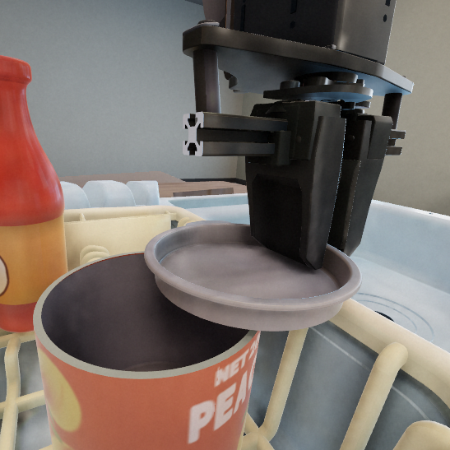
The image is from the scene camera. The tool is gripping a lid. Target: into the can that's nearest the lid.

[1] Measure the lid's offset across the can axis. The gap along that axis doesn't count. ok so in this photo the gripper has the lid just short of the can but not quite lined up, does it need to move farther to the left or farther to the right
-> farther to the left

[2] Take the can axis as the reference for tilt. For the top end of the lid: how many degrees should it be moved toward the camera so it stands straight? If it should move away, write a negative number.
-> +2°

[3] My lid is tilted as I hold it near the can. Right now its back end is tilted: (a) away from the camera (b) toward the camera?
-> a

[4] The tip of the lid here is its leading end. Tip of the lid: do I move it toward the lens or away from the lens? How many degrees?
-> Away from the lens, 2°

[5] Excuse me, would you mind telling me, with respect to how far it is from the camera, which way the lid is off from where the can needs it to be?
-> Too far from the camera
